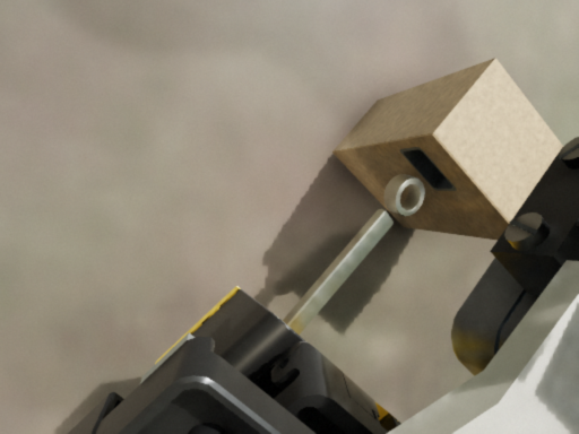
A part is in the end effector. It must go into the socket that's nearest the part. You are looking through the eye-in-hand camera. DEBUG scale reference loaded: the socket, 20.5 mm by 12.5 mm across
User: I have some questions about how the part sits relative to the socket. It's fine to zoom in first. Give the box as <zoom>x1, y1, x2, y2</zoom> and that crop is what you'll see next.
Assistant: <zoom>290, 110, 480, 300</zoom>
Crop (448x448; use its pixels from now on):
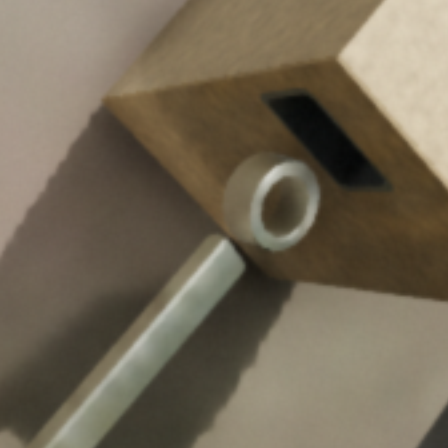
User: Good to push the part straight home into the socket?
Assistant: No. Roll the part 18° anticlockwise, as seen from its back end. Then slide it straight in.
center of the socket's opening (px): [325, 141]
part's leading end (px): [300, 167]
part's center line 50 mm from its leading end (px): [96, 404]
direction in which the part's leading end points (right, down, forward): [0.66, -0.73, 0.16]
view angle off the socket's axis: 65°
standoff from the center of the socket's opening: 6 mm
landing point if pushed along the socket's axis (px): [322, 140]
